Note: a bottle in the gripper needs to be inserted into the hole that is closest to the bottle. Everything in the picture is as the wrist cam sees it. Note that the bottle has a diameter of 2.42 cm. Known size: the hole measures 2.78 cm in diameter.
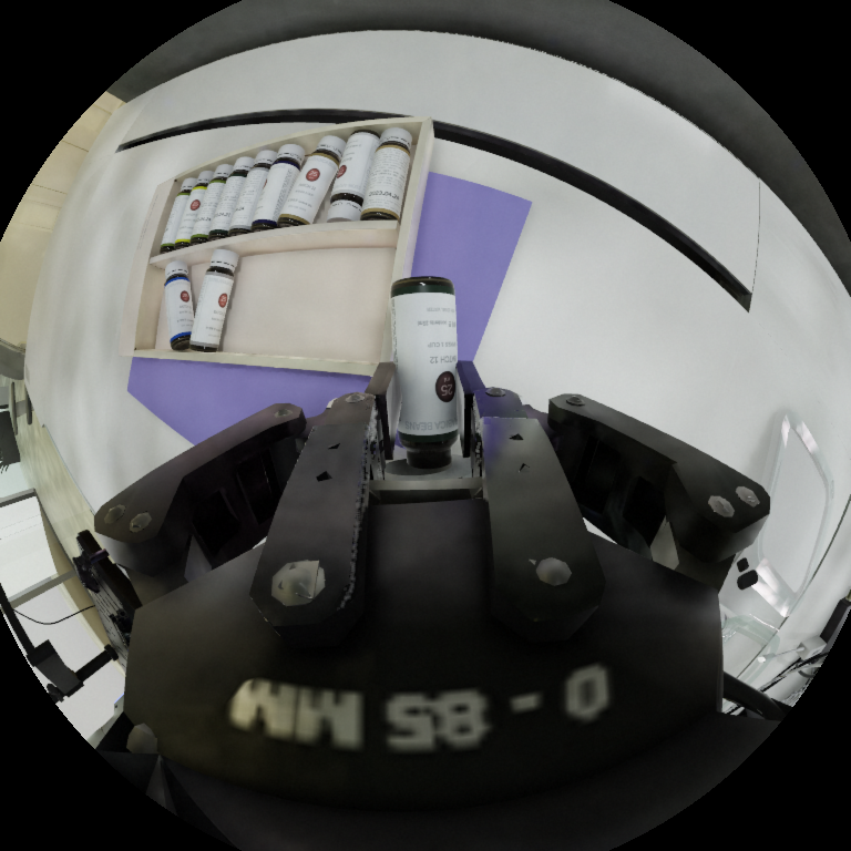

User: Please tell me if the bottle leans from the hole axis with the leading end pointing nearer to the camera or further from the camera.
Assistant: further
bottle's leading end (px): (429, 460)
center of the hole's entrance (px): (416, 465)
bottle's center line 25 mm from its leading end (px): (427, 399)
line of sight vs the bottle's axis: 69°
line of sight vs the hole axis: 76°
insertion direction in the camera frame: [0.04, 0.99, 0.13]
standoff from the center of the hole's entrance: 1.1 mm
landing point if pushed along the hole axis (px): (429, 463)
